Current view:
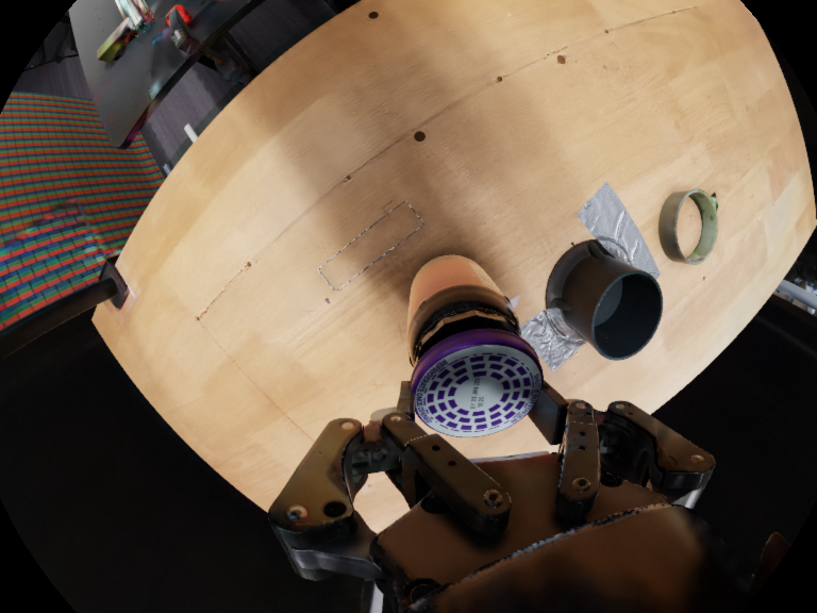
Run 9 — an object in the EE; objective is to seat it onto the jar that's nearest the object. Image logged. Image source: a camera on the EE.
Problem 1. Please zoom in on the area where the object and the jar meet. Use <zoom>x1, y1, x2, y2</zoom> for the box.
<zoom>350, 290, 580, 520</zoom>
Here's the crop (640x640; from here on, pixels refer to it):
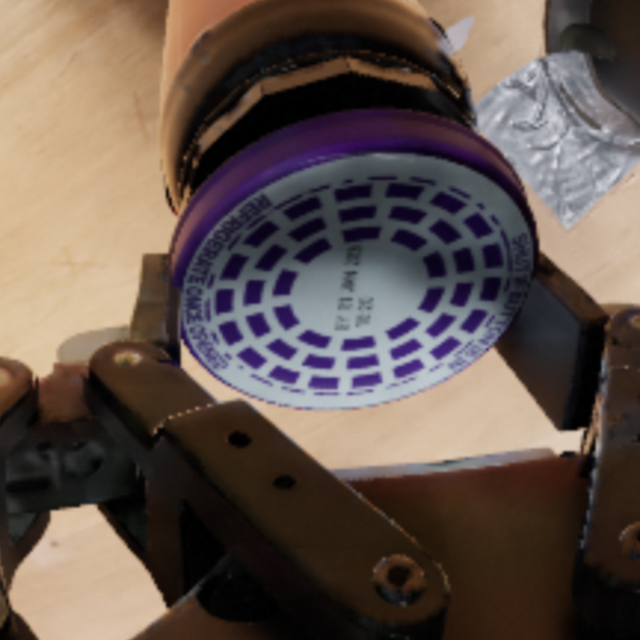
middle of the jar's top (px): (343, 223)
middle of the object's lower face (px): (352, 262)
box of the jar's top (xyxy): [181, 74, 496, 346]
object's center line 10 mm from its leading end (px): (362, 300)
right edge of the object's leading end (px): (528, 209)
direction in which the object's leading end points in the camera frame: [0.01, -0.47, 0.88]
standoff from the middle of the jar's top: 6.7 mm
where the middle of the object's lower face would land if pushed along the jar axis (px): (347, 242)
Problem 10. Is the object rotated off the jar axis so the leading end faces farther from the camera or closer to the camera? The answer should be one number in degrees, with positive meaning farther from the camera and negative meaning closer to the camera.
-8
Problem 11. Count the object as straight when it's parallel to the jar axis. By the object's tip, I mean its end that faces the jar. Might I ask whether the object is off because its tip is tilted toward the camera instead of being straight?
Yes
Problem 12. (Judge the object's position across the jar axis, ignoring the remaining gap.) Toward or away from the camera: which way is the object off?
Away from the camera
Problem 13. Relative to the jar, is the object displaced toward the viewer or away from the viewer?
Away from the viewer
